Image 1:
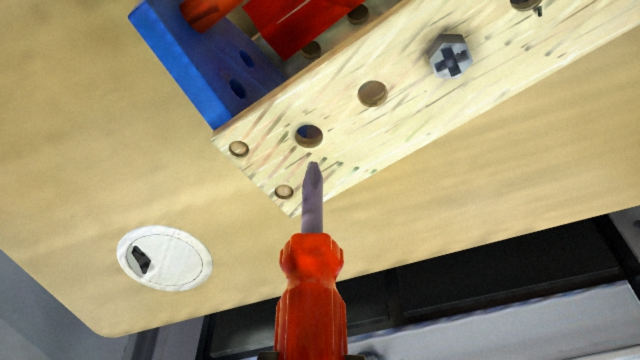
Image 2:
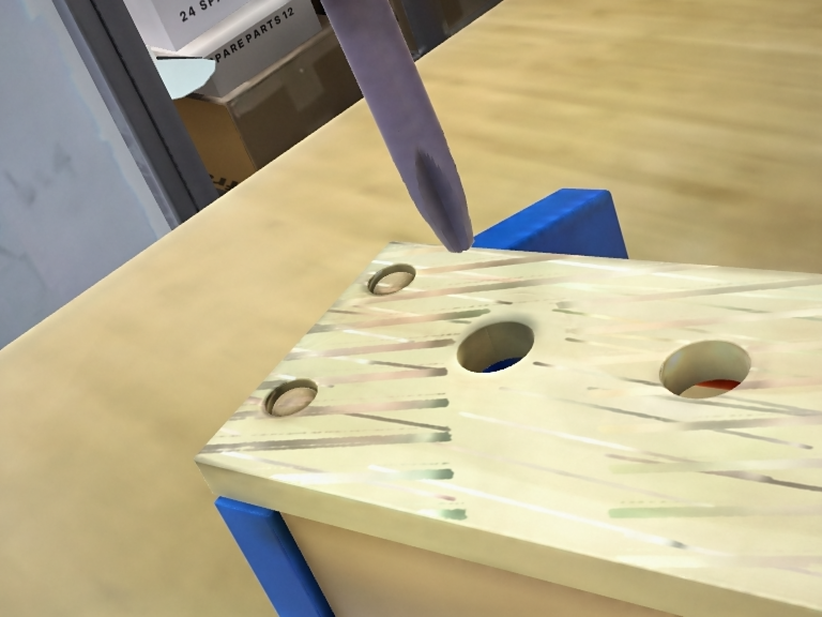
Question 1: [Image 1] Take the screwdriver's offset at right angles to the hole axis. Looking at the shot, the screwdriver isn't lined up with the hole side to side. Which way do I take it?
Left
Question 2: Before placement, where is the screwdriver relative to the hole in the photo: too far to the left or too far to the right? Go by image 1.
It's too far to the right.
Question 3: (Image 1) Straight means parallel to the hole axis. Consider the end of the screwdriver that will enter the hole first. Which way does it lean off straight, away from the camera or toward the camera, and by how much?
Toward the camera, 3°
